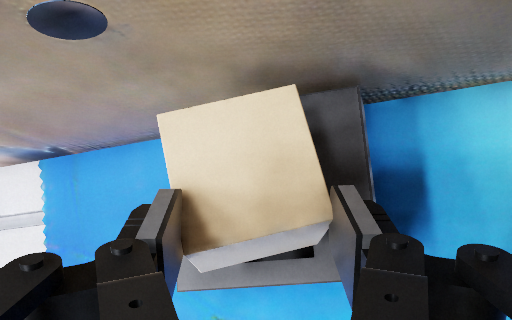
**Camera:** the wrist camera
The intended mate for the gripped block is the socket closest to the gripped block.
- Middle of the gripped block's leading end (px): [246, 201]
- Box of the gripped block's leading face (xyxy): [177, 136, 318, 273]
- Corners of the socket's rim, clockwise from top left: [196, 155], [303, 140], [314, 257], [201, 266]
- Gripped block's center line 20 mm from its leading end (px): [245, 188]
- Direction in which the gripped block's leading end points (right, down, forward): [0.00, 0.33, 0.95]
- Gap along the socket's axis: 10.1 mm
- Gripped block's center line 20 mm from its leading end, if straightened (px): [230, 196]
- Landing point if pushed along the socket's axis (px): [252, 203]
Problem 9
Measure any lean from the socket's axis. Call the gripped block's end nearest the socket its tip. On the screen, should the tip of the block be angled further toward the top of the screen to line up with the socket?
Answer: Yes
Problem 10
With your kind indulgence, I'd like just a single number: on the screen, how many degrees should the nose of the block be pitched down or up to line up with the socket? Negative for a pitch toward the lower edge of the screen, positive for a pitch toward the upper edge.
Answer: +13°
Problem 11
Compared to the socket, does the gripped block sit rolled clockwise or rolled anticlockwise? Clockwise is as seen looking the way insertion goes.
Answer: Anticlockwise
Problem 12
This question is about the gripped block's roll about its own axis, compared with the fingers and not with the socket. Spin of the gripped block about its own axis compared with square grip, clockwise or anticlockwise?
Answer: Anticlockwise
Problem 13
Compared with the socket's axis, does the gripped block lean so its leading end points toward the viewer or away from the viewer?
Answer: Away
